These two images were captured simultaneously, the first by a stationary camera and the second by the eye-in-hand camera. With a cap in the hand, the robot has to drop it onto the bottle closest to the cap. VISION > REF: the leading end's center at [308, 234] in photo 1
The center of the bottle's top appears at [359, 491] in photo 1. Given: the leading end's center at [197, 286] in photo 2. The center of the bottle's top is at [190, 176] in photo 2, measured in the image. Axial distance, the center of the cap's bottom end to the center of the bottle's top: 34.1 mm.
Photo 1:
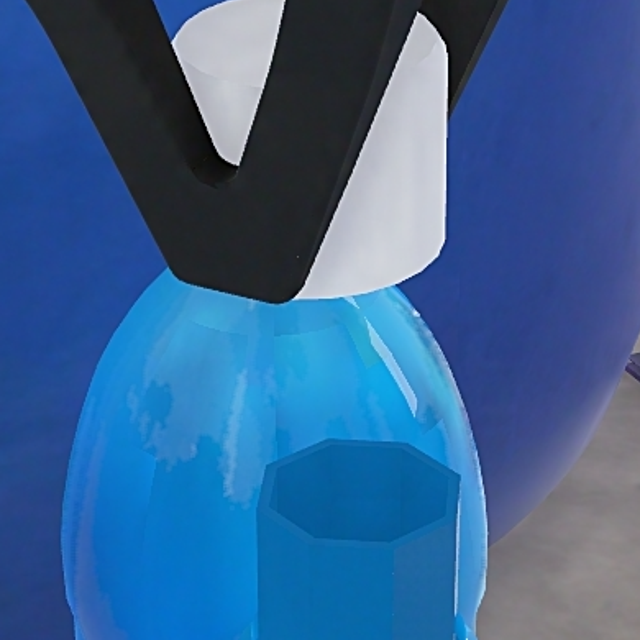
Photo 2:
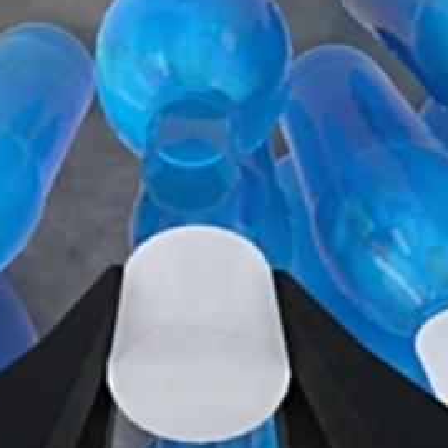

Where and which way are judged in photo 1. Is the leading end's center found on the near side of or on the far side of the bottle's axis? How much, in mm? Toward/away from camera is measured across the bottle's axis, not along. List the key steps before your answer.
Photo 1: leading end at [308, 234], bottle at [359, 491]
Photo 2: leading end at [197, 286], bottle at [190, 176]
Let g be the gap along the axis, d the offset away from photo 1's camera, and s the offset to the right in photo 1
s ≈ -6.0 mm
In photo 1 it looks 29.0 mm out along the axis: 0.84 g + 0.54 d + 0.01 s = 29.0
In photo 2 it looks 2.1 mm across the axis (right is positive): -0.9 d - 0.43 s = 2.1
Solving: g = 34.3 mm, d = 0.5 mm
Final answer: Far side, 0.5 mm
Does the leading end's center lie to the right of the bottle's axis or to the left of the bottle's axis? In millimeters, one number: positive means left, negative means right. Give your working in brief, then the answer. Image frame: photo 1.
Leading end at [308, 234], bottle at [359, 491]
Gap along the axis ≈ 34.1 mm
Pushed straight on, it lands at [309, 489]
Its miss has a component of 49.9 px left
Scale that way ≈ 8.37 px/mm
Offset = 49.9 / 8.37 = 6.0 mm
Final answer: 6.0
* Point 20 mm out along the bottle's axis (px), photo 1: [360, 345]
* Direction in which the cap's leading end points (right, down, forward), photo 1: [0.03, 0.88, 0.47]
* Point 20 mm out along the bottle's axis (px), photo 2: [188, 223]
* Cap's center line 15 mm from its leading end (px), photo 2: [197, 344]
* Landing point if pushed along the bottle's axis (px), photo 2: [197, 195]
